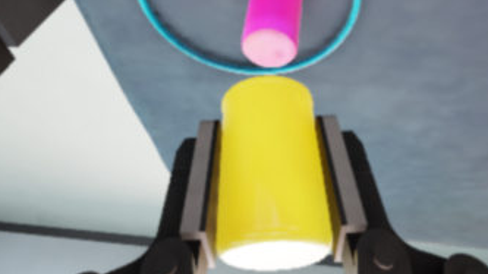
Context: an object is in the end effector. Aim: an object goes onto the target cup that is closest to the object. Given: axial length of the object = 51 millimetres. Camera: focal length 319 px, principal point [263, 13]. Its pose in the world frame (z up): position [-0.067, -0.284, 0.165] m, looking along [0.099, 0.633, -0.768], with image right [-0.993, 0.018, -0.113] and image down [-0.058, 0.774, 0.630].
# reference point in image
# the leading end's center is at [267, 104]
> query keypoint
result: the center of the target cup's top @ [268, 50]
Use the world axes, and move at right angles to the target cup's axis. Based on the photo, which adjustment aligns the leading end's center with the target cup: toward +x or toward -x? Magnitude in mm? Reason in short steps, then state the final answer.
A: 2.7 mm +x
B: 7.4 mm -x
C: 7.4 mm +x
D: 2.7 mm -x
Move to the right ≈ -2.5 mm, along [-1.00, 0.09, 0.00]
Move away from the viewer ≈ 2.5 mm, along [0.09, 1.00, 0.00]
x: -2.5 × -1.0 + 2.5 × 0.09 = 2.7 mm
So: A

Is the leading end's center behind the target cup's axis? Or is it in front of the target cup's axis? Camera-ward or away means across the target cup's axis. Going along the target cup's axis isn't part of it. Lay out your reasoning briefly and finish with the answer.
Leading end at [267, 104], target cup at [268, 50]
Gap along the axis ≈ 33.1 mm
Pushed straight on, it lands at [274, 47]
Its miss has a component of 3.5 px toward the viewer
Scale that way ≈ 1.41 px/mm
Offset = 3.5 / 1.41 = 2.5 mm
So: In front

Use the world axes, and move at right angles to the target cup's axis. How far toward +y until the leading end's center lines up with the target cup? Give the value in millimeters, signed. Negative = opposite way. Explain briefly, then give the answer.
Move to the right ≈ -2.5 mm, along [-1.00, 0.09, 0.00]
Move away from the viewer ≈ 2.5 mm, along [0.09, 1.00, 0.00]
y: -2.5 × 0.09 + 2.5 × 1.0 = 2.3 mm
So: +2.3

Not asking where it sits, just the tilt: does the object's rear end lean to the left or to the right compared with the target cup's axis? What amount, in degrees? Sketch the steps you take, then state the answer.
Leading end at [267, 104]
50 mm back along its center line: [274, 250]
If it were straight, that would be at [249, 249]
The difference has a component of 25.4 px to the right
At about 3.43 px/mm, that's 25.4 / 3.43 = 7.4 mm
Its rear end leans asin(7.4 / 50) = 9° that way, so its leading end points to the left
So: 9° right

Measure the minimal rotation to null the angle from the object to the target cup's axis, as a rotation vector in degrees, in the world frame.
[0, 9, 0]

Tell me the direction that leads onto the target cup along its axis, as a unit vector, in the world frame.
[0.00, 0.00, -1.00]

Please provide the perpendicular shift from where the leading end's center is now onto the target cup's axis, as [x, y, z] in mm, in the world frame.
[2.7, 2.3, 0.0]

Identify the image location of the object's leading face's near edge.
[271, 75]

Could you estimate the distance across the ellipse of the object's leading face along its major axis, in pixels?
90

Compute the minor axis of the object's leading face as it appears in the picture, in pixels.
53

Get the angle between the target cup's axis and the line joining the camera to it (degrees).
46
